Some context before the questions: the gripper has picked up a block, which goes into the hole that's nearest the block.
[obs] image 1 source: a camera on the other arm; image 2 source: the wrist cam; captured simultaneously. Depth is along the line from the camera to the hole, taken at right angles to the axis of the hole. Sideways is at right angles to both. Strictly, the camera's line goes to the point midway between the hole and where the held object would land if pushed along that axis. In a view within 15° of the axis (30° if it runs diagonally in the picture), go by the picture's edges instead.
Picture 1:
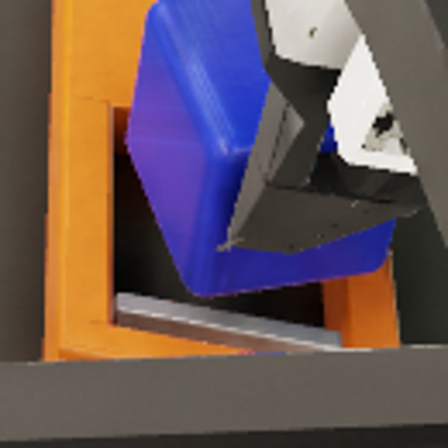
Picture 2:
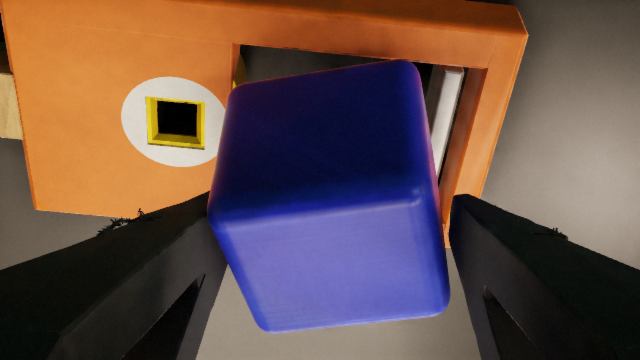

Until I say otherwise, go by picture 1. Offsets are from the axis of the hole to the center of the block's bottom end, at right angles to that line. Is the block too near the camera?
No
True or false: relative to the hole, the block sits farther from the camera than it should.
True
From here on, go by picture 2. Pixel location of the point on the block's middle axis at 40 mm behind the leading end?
(335, 270)
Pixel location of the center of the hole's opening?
(347, 140)
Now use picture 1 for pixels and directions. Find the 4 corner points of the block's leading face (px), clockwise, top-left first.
(123, 145), (306, 121), (383, 277), (190, 305)
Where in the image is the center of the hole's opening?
(226, 229)
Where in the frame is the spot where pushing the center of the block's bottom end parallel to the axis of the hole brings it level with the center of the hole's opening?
(246, 221)
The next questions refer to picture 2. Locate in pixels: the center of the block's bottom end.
(337, 133)
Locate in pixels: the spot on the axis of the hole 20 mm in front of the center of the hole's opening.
(347, 194)
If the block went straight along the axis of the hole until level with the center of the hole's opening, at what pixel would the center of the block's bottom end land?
(337, 125)
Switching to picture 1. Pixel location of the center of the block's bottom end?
(250, 209)
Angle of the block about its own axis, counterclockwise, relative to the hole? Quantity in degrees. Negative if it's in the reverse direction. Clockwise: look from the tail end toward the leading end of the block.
18
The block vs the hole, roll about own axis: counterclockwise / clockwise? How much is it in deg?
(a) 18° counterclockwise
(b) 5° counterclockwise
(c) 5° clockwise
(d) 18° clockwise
a
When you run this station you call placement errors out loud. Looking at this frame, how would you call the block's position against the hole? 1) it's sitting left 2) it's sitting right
2
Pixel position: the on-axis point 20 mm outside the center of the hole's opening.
(252, 157)
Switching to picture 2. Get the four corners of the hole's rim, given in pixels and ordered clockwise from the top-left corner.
(232, 43), (486, 69), (445, 223), (226, 202)
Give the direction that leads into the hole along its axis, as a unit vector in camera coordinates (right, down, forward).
[0.03, -0.62, 0.79]
